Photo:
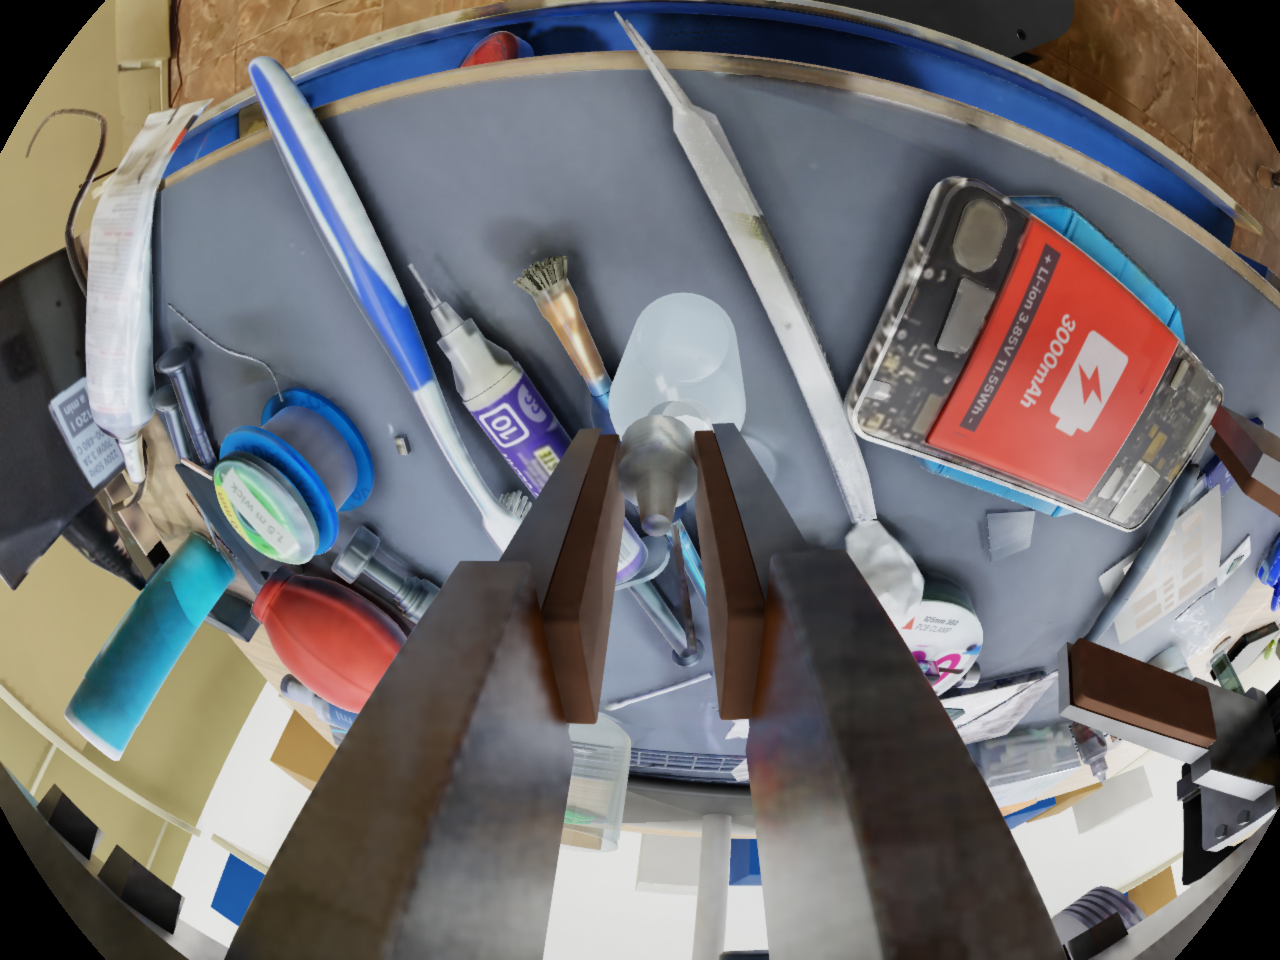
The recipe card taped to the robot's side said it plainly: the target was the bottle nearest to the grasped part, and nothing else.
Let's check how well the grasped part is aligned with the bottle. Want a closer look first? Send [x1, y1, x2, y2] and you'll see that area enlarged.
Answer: [550, 360, 770, 580]
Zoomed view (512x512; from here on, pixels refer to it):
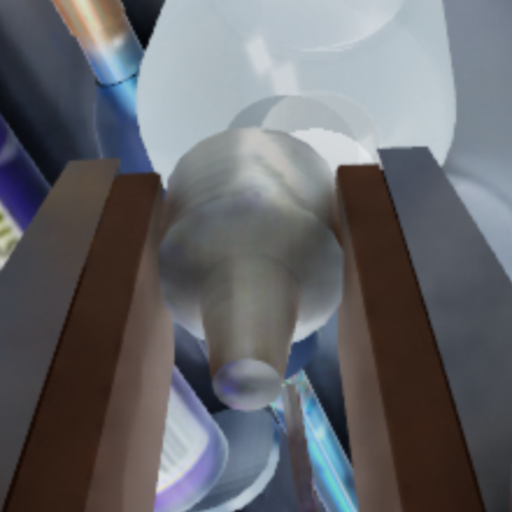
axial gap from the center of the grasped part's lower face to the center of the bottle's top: 3 mm
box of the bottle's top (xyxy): [252, 128, 380, 237]
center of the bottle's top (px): [316, 184]
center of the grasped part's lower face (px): [252, 204]
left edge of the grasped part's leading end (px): [164, 198]
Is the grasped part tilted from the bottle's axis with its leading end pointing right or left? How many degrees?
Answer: left, 3.5°
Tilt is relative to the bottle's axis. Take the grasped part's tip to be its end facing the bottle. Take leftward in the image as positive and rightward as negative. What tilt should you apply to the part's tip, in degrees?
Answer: -3.5°
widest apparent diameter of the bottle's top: 128 px
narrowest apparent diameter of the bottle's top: 107 px
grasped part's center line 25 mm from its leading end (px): [245, 447]
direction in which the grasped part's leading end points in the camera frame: [0.05, -0.59, 0.80]
